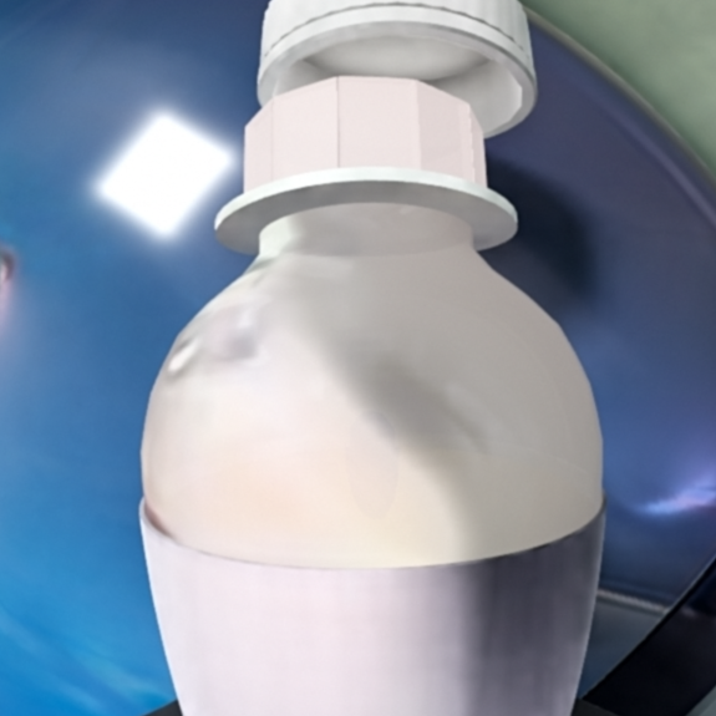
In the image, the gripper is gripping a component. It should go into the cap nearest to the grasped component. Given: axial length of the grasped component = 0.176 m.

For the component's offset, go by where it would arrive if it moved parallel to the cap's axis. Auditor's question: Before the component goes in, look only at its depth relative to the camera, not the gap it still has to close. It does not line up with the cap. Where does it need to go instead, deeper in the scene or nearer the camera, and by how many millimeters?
Nearer the camera, 2 mm

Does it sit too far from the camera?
Yes.

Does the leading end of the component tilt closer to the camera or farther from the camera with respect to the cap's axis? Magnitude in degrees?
farther, 2°

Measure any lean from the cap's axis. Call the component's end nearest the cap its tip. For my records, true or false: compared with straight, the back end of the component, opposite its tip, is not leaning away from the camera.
True

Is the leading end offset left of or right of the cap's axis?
left

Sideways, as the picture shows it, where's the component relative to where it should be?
Too far left

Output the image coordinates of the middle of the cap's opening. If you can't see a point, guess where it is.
[398, 100]

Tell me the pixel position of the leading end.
[363, 134]

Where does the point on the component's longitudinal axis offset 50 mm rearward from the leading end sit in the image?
[372, 463]

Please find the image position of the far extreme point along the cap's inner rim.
[395, 145]

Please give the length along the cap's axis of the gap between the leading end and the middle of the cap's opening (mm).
6 mm

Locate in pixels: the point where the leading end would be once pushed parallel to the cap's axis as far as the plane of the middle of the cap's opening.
[363, 105]
